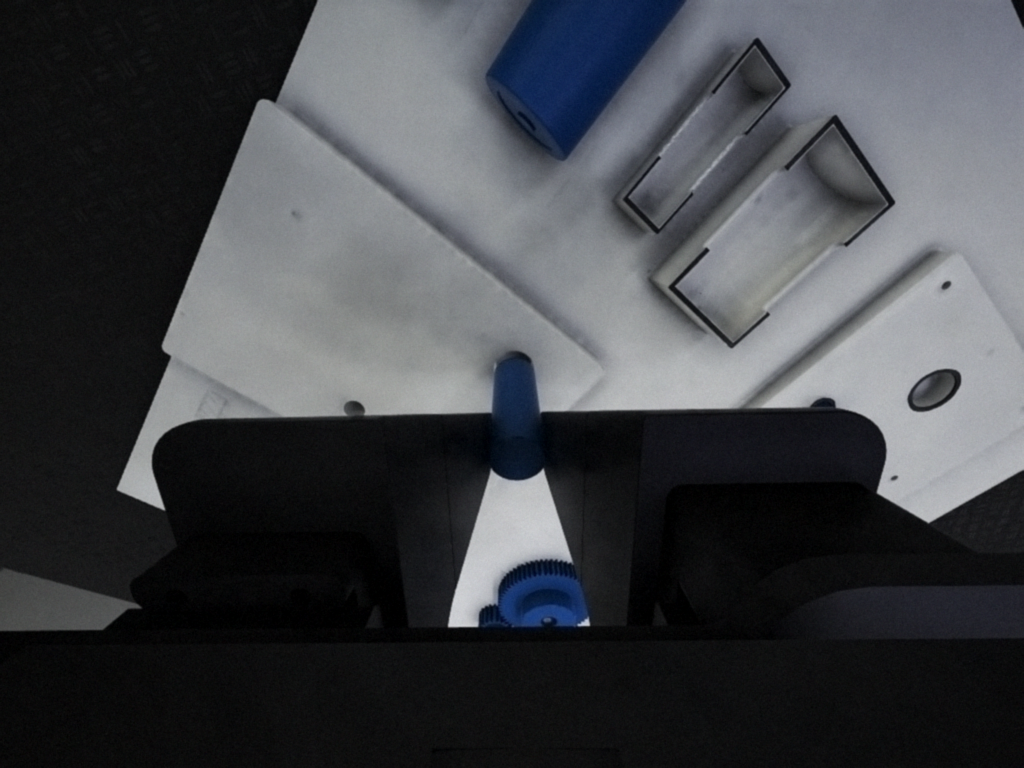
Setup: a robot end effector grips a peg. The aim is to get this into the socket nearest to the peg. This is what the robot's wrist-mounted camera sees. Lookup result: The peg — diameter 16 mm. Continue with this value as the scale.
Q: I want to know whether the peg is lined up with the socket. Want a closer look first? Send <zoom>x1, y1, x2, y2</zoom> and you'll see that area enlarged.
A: <zoom>390, 320, 570, 500</zoom>
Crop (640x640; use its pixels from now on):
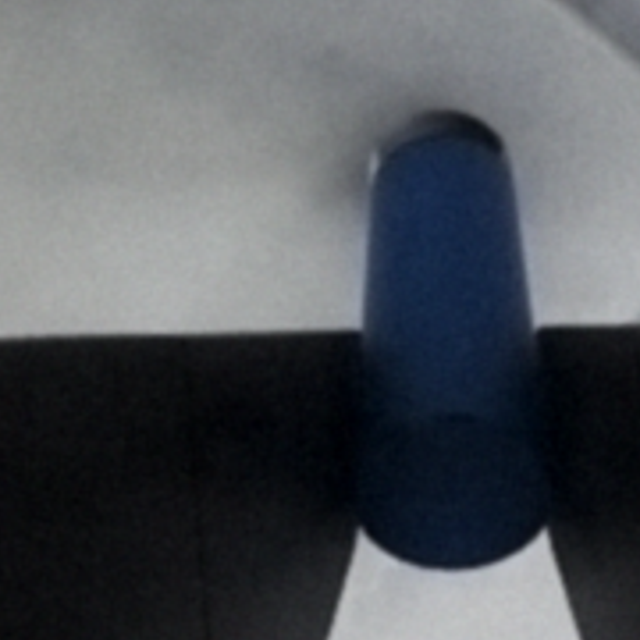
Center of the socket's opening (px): [440, 177]
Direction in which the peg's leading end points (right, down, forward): [-0.01, -0.50, 0.87]
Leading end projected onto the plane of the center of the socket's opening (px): [441, 159]
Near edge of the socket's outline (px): [437, 110]
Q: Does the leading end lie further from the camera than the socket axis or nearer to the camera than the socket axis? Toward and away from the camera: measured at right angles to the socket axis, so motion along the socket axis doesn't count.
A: Nearer
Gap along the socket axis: 10.5 mm
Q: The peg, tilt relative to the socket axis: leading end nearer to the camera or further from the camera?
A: Nearer
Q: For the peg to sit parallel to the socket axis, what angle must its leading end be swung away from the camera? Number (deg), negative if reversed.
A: 4
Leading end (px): [443, 197]
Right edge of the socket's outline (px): [512, 173]
